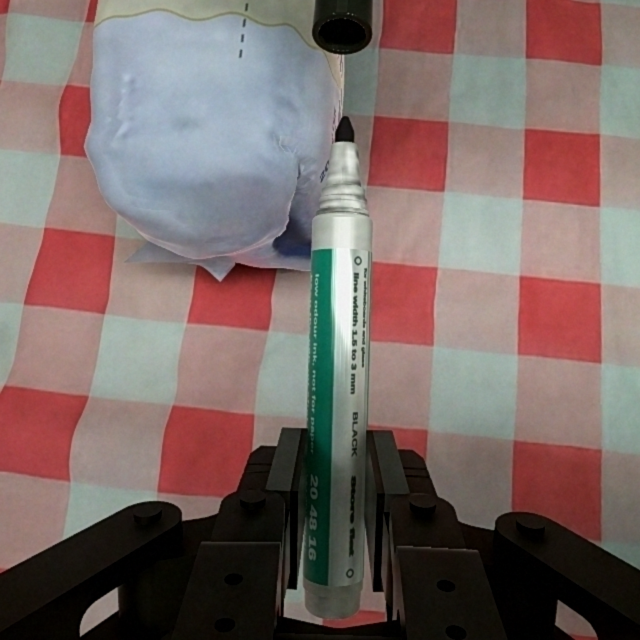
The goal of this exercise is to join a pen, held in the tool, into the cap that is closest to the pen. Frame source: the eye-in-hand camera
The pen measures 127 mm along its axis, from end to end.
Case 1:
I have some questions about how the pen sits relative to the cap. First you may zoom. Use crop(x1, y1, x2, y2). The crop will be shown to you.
crop(220, 0, 470, 250)
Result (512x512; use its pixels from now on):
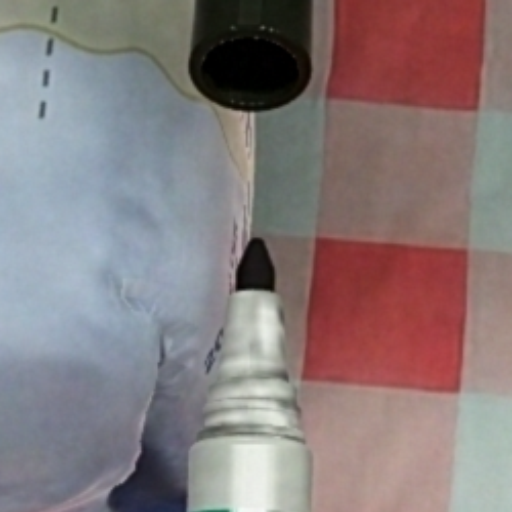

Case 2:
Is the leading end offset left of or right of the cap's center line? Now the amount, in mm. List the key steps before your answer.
Leading end at (256, 239), cap at (249, 72)
Gap along the axis ≈ 23.9 mm
Pushed straight in, it lands at (265, 75)
Its miss has a component of 15.2 px right
Scale that way ≈ 7.62 px/mm
Offset = 15.2 / 7.62 = 2.0 mm
Answer: 2.0 mm right

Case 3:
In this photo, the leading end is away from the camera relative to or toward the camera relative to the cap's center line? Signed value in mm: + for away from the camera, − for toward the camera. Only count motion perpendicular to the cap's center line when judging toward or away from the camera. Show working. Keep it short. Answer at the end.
Leading end at (256, 239), cap at (249, 72)
Gap along the axis ≈ 23.9 mm
Pushed straight in, it lands at (265, 75)
Its miss has a component of 2.0 px away from the camera
Scale that way ≈ 5.17 px/mm
Offset = 2.0 / 5.17 = 0.4 mm
Answer: 0.4

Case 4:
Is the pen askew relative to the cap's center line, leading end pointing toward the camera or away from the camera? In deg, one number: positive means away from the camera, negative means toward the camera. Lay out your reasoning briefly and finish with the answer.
If it were straight, the pen would be seen about 59° from end-on
It's seen about 70° from end-on
Its rear end leans 70 - 59 = 11° away from the camera, so its leading end points toward the camera
Answer: -11
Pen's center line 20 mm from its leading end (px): (252, 395)
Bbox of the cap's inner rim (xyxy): [201, 38, 298, 104]
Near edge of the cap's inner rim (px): (251, 38)
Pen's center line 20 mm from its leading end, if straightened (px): (249, 384)
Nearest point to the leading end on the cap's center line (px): (240, 236)
